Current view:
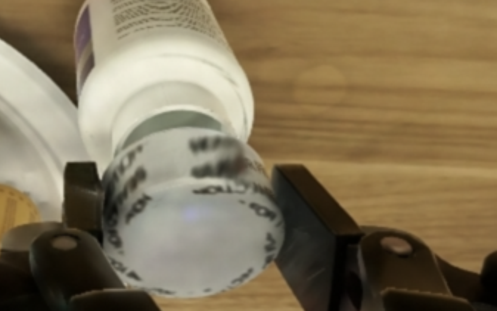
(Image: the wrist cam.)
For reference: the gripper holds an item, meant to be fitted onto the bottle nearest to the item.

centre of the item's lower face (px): (180, 184)
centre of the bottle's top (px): (177, 162)
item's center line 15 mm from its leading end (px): (191, 235)
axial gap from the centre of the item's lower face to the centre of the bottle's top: 6 mm
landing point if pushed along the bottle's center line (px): (177, 170)
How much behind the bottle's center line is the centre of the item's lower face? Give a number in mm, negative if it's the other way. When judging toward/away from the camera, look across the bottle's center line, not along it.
2
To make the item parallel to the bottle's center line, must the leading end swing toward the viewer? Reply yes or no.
no
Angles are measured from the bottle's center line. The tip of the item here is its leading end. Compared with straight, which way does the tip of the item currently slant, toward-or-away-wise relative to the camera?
Toward the camera
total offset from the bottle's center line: 2 mm
